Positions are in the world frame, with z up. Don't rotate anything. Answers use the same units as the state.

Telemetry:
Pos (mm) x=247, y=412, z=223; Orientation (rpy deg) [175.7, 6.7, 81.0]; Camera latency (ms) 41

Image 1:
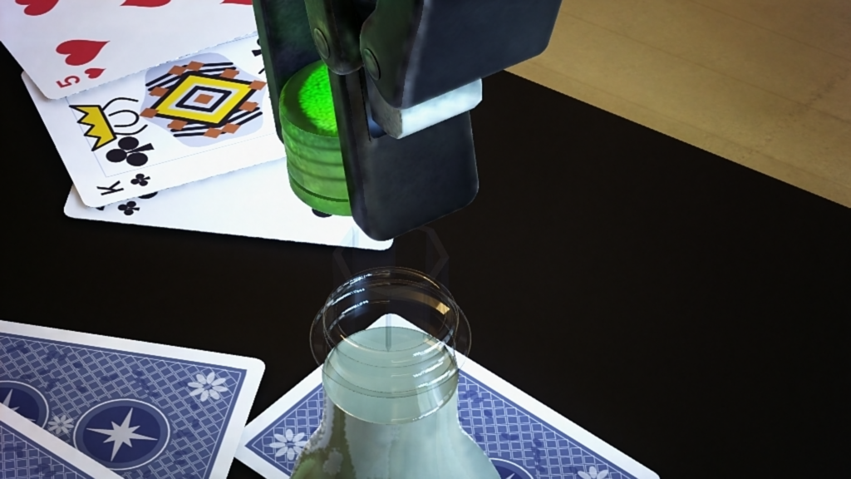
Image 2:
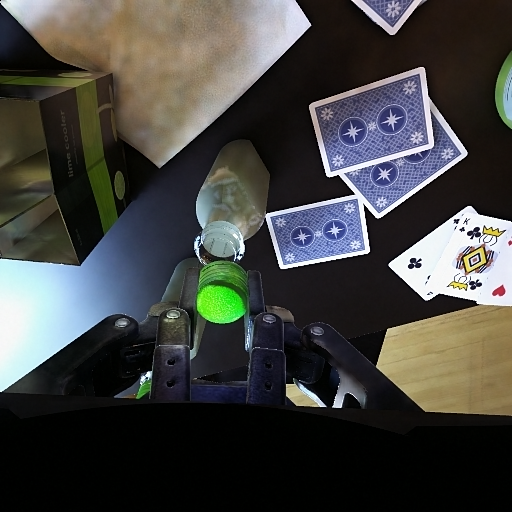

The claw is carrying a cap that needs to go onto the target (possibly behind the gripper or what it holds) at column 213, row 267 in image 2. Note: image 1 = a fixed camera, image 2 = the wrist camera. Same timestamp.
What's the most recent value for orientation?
[175.7, 6.7, 81.0]

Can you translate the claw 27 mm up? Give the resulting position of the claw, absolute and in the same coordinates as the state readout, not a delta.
x=247, y=412, z=250
